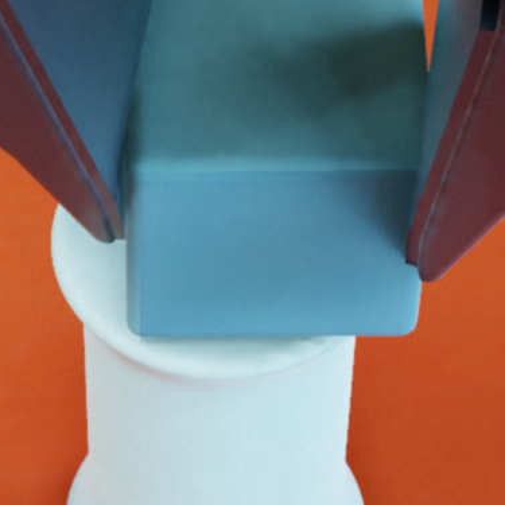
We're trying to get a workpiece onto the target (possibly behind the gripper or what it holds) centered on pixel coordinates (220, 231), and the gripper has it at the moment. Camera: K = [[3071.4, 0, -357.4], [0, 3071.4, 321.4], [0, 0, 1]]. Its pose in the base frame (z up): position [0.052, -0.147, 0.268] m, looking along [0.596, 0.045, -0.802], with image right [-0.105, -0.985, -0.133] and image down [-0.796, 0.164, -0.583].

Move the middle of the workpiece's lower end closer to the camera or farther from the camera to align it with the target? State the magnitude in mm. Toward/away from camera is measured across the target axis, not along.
Farther, 1 mm
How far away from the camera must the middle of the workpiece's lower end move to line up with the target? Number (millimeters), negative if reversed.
1
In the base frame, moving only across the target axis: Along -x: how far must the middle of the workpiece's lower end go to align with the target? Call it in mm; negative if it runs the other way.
-1
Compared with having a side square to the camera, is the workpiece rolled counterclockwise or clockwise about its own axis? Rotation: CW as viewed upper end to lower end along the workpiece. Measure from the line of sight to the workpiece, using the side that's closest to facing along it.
Counterclockwise
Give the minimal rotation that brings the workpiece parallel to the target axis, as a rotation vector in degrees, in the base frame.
[0, -1, 0]
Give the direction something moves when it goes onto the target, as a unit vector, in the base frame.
[0.00, 0.00, -1.00]
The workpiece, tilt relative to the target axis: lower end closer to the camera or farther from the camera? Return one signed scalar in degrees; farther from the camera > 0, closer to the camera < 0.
-1.2
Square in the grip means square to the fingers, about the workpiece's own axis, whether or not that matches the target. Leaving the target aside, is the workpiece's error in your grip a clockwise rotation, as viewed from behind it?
No
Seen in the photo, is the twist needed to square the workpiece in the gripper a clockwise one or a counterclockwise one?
It's a clockwise twist.
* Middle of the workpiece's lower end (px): (266, 234)
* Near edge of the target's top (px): (214, 371)
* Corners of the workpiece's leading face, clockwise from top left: (125, 133), (401, 129), (417, 342), (126, 343)
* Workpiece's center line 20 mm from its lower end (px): (274, 81)
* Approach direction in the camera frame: [0.13, 0.58, 0.80]
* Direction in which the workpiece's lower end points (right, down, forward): [0.13, 0.60, 0.79]
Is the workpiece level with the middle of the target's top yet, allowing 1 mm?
Yes
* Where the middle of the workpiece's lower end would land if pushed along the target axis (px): (266, 238)
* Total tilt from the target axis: 1.2°
